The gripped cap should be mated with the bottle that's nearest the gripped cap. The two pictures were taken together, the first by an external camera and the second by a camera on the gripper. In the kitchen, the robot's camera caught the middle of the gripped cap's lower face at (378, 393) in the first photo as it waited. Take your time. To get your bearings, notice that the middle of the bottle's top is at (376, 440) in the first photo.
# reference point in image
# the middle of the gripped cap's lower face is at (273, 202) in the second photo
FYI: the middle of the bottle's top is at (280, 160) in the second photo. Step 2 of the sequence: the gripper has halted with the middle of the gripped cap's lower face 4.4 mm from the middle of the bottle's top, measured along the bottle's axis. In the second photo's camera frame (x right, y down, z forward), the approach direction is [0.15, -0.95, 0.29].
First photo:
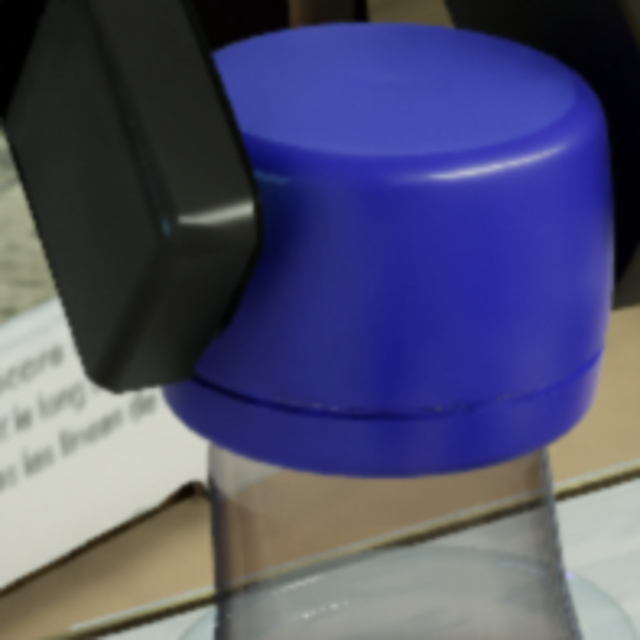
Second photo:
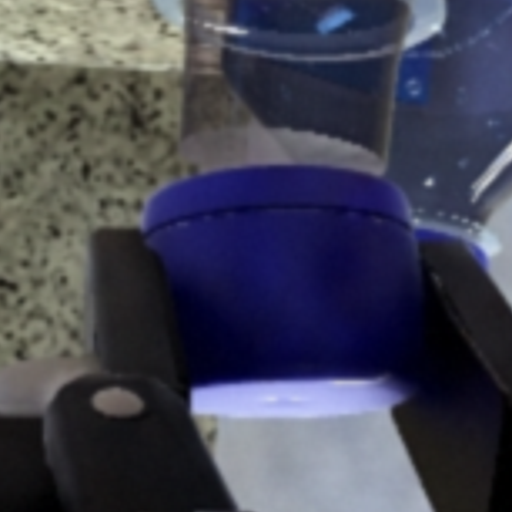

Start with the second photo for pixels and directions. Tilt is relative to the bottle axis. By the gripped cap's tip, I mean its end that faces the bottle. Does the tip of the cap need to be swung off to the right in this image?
Yes.

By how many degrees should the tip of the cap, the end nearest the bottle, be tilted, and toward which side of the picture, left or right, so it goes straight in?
8.0° to the right

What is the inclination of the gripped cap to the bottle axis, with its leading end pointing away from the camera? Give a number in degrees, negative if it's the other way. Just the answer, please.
1.3

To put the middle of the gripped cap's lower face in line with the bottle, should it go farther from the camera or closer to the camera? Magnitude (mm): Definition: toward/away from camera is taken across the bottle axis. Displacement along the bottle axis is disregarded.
Closer, 1.6 mm

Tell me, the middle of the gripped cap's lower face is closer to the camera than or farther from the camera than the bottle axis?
Farther

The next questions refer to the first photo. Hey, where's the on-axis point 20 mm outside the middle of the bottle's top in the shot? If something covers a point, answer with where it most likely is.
(348, 176)

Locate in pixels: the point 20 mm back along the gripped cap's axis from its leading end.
(383, 112)

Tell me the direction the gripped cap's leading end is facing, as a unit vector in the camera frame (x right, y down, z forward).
[-0.04, 0.93, 0.37]

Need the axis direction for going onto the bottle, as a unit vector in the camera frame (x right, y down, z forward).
[0.06, 0.89, 0.46]

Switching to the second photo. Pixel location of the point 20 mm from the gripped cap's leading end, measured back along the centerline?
(281, 383)

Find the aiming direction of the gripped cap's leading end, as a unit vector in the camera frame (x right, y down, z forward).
[0.01, -0.94, 0.33]

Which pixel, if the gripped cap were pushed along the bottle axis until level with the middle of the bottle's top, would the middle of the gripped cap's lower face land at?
(276, 163)

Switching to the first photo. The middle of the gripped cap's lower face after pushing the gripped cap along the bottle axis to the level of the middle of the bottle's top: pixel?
(384, 450)

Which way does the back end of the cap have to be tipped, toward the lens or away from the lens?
Toward the lens

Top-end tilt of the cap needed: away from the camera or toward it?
The top end needs tilting 5.3° toward the camera.
